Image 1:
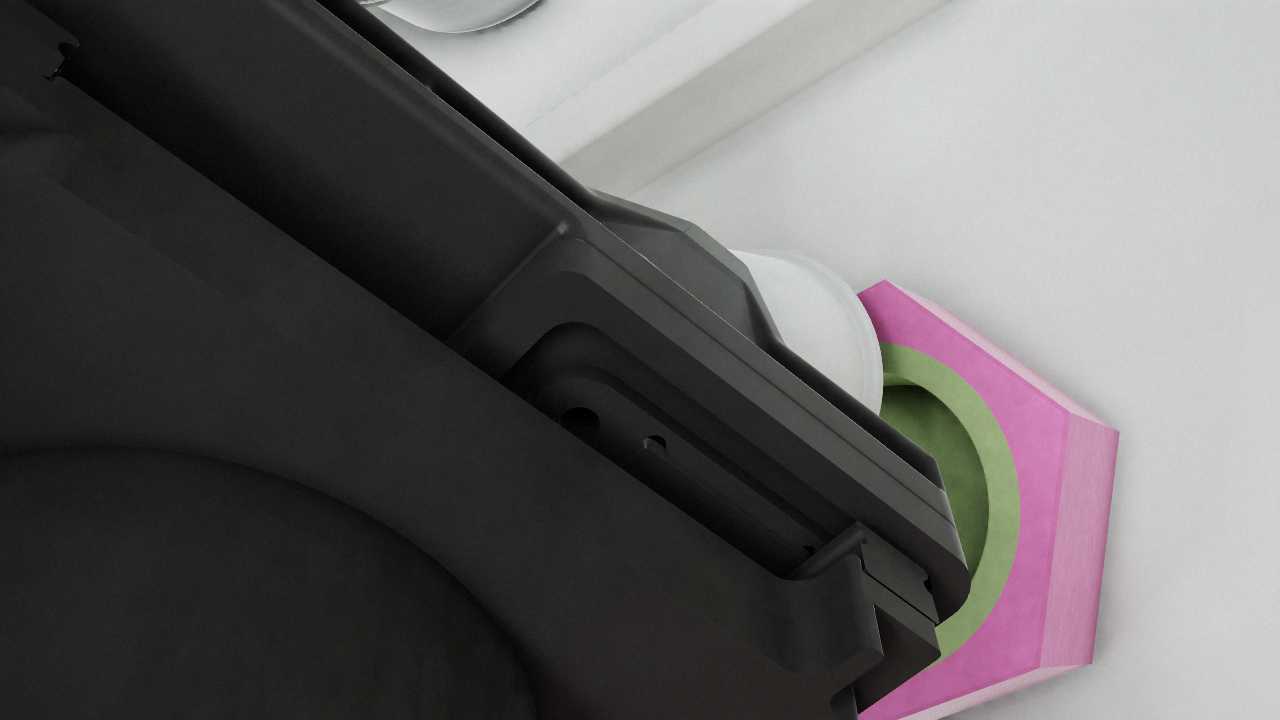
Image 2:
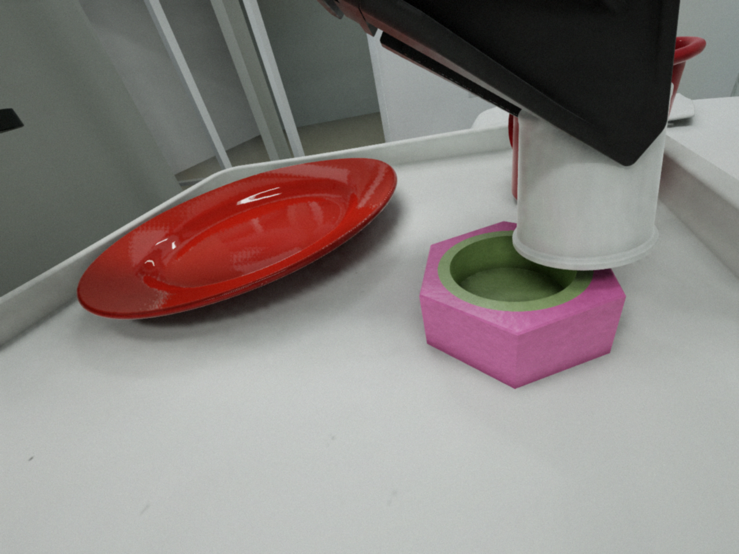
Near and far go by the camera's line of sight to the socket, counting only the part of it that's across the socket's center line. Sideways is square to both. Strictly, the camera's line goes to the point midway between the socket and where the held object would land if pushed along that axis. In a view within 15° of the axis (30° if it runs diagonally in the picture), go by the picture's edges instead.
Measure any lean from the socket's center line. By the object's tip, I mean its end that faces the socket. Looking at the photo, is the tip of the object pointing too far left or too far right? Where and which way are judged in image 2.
It's pointing too far right.
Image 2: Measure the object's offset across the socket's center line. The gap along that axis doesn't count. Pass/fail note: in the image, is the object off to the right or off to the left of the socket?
Off to the right
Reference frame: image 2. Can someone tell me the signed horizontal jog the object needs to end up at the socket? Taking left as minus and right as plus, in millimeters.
-23 mm
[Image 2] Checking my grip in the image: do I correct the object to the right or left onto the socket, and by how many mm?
Left, 23 mm
